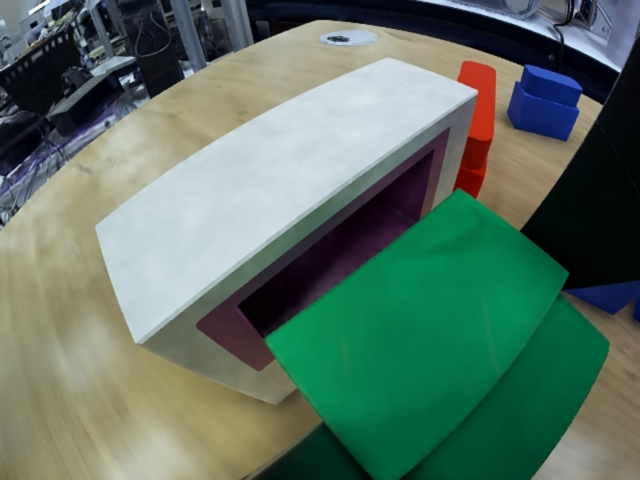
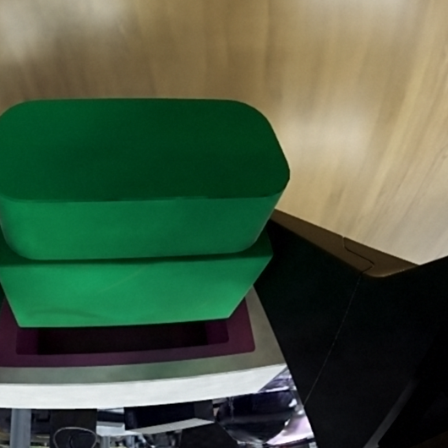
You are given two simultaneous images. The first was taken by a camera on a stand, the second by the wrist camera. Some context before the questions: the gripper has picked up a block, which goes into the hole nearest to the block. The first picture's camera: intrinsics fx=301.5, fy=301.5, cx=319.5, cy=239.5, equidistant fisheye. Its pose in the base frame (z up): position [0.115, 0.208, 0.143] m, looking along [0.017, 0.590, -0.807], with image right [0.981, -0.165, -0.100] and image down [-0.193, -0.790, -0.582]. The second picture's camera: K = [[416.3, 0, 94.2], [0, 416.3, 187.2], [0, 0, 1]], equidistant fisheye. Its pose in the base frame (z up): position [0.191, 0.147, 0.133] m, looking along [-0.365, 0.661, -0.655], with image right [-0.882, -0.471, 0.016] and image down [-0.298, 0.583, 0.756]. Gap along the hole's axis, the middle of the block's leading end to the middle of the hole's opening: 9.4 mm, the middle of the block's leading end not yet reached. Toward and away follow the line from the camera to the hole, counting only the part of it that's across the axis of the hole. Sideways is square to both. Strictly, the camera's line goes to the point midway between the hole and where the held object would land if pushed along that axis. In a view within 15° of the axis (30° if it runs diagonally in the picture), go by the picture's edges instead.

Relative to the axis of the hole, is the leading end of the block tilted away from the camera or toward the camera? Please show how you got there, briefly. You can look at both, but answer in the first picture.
Leading end at (376, 284)
50 mm back along its center line: (512, 416)
If it were straight, that would be at (519, 404)
The difference has a component of 4.0 px toward the camera
At about 1.28 px/mm, that's 4.0 / 1.28 = 3.1 mm
Its tail end leans asin(3.1 / 50) = 4° that way, so its leading end points away from the camera
So: away

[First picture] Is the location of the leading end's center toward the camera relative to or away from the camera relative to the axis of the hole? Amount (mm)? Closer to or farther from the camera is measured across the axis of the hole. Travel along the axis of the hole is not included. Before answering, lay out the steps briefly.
The first picture: leading end at (376, 284), hole at (355, 253)
The second picture: leading end at (123, 277), hole at (119, 301)
Let g be the gap along the axis, d the offset away from the first picture's camera, and s the offset downward in the first picture
s ≈ 2.7 mm
In the first picture it looks 9.7 mm out along the axis: 0.92 g + 0.38 d - 0.01 s = 9.7
In the second picture it looks 7.2 mm out along the axis: 0.42 g + 0.83 d + 0.36 s = 7.2
Solving: g = 9.4 mm, d = 2.7 mm
So: away, 2.7 mm

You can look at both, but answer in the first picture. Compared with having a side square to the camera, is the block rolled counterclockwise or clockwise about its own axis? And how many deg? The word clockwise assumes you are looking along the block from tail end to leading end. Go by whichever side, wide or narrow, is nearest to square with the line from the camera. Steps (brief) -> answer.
Across its leading end, its midline runs from (280, 358) to (449, 222)
Square to the camera, that would run from (296, 363) to (452, 201)
So it's rolled about 21° clockwise
So: clockwise, 21 degrees

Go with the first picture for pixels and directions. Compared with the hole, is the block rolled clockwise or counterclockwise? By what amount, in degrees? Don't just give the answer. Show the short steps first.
Across its leading end, its midline runs from (280, 358) to (449, 222)
Matched to the hole, that would run from (280, 357) to (448, 223)
So it's rolled about 1° counterclockwise
So: counterclockwise, 1 degree
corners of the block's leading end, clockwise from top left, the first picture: (261, 339), (459, 186), (440, 251), (294, 370)
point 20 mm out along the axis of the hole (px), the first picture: (412, 300)
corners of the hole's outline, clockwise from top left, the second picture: (22, 260), (211, 249), (229, 342), (15, 354)
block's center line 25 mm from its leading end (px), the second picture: (129, 234)
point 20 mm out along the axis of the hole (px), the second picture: (118, 271)
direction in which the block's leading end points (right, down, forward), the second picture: [-0.01, 0.63, 0.78]
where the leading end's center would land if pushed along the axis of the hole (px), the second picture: (123, 291)
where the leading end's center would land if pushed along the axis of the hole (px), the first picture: (352, 263)
